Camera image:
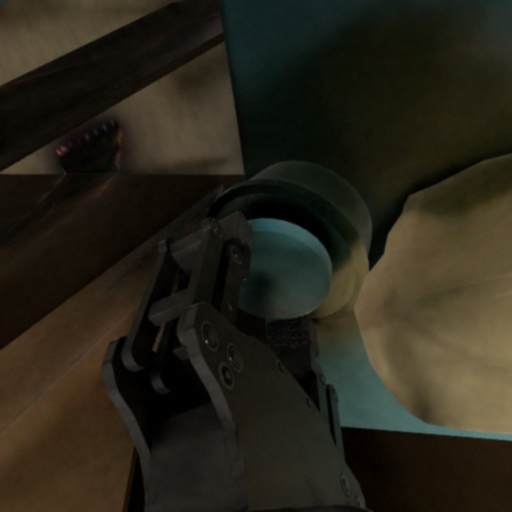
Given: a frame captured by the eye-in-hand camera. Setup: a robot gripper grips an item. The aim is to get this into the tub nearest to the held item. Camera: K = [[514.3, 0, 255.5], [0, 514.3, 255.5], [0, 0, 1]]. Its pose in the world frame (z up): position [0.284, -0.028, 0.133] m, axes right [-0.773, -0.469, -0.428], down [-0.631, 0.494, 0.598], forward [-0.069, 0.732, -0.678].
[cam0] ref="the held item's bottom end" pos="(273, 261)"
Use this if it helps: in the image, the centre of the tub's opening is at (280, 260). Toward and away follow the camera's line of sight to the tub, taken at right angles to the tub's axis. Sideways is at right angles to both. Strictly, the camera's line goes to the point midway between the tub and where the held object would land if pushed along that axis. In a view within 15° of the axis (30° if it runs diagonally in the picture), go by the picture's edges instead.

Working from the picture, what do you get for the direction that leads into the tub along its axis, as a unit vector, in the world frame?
[0.00, 0.00, -1.00]

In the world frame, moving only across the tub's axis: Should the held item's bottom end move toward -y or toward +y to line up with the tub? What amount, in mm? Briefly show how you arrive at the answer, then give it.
Move to the right ≈ 1.8 mm, along [-0.99, -0.15, 0.00]
Move away from the viewer ≈ 11.1 mm, along [-0.15, 0.99, 0.00]
y: 1.8 × -0.15 + 11.1 × 0.99 = 10.7 mm
Answer: +y, 10.7 mm

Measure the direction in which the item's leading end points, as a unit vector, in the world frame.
[0.20, 0.12, -0.97]

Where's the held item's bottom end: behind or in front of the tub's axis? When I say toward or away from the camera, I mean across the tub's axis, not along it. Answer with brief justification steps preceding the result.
Leading end at (273, 261), tub at (280, 260)
Gap along the axis ≈ 13.0 mm
Pushed straight in, it lands at (287, 241)
Its miss has a component of 19.4 px toward the viewer
Scale that way ≈ 1.75 px/mm
Offset = 19.4 / 1.75 = 11.1 mm
Answer: in front

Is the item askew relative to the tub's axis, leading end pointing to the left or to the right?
left

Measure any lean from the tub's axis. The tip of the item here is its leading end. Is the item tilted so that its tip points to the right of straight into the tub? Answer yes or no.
no

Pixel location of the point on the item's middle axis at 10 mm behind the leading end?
(269, 280)

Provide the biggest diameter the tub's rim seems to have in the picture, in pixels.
157 px

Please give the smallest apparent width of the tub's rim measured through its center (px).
108 px

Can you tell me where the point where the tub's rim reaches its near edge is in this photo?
(313, 210)

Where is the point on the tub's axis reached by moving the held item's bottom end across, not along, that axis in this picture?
(267, 280)
